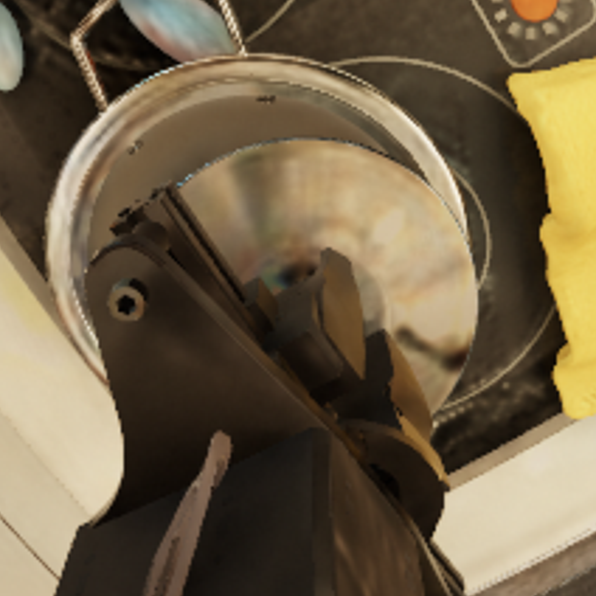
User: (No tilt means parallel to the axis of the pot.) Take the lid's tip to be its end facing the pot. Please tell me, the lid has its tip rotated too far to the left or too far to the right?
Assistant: Too far to the left.

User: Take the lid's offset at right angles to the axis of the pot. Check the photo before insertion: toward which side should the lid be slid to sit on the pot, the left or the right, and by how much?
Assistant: The left, 11 mm

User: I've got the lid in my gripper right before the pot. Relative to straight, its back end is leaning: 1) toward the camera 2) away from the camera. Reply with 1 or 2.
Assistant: 1

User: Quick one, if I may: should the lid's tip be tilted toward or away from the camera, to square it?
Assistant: Toward

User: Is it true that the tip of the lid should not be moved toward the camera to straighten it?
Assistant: No

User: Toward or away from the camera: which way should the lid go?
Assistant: Toward the camera
